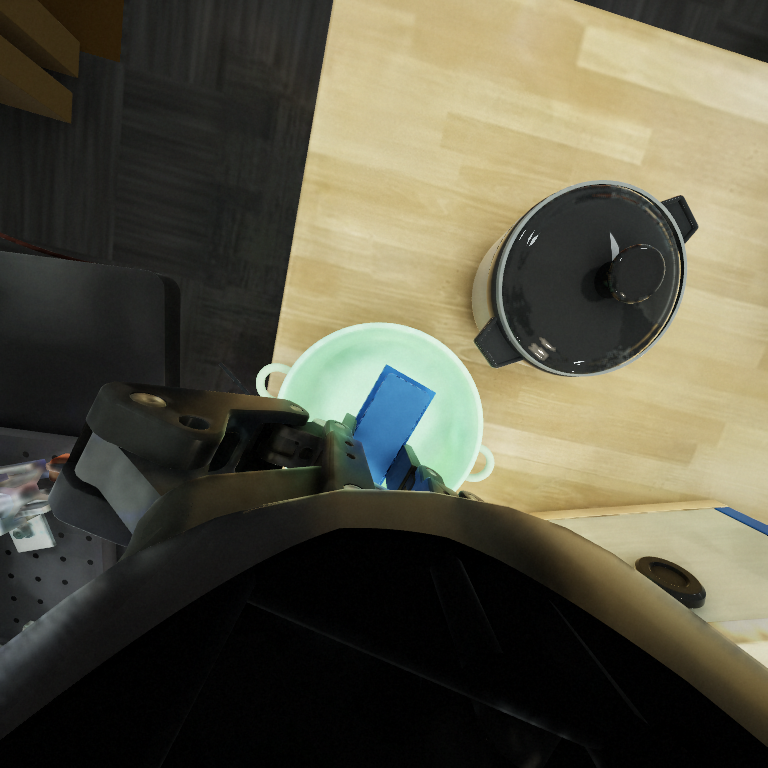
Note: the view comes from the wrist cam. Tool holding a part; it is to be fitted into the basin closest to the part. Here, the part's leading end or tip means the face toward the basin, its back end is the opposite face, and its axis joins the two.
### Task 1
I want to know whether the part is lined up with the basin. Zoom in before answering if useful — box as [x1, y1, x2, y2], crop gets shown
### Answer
[120, 130, 530, 540]
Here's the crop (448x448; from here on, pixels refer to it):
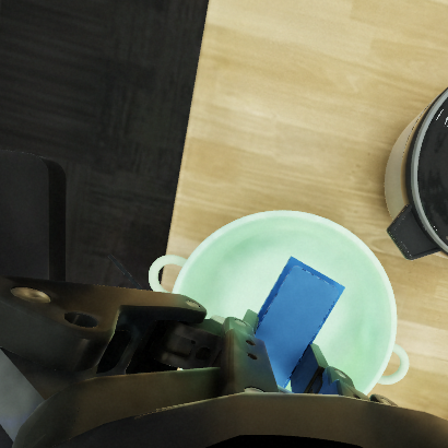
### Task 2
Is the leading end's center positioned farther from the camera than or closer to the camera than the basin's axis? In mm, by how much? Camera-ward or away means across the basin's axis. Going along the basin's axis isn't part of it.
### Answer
closer, 2 mm
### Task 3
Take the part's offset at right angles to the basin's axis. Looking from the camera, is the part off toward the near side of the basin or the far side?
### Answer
Near side
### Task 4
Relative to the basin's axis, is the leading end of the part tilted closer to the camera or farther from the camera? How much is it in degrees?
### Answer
farther, 3 degrees
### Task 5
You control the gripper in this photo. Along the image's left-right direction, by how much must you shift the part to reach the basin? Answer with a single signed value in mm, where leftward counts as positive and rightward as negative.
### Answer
-6 mm
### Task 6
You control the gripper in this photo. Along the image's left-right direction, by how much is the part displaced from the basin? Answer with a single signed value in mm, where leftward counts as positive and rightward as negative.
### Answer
+6 mm
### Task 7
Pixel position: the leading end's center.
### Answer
(272, 345)
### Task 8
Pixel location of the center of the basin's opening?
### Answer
(283, 327)
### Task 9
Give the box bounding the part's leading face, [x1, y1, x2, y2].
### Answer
[205, 255, 341, 430]
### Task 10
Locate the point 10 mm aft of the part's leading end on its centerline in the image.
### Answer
(272, 352)
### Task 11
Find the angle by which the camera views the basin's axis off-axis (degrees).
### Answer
19 degrees
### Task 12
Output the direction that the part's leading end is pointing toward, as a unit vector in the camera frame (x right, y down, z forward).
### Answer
[-0.04, -0.11, 0.99]
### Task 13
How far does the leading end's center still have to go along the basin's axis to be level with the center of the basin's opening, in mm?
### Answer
36 mm
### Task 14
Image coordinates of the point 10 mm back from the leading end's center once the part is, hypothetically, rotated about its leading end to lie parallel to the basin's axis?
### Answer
(271, 353)
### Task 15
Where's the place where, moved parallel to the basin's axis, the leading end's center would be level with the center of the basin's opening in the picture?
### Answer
(274, 324)
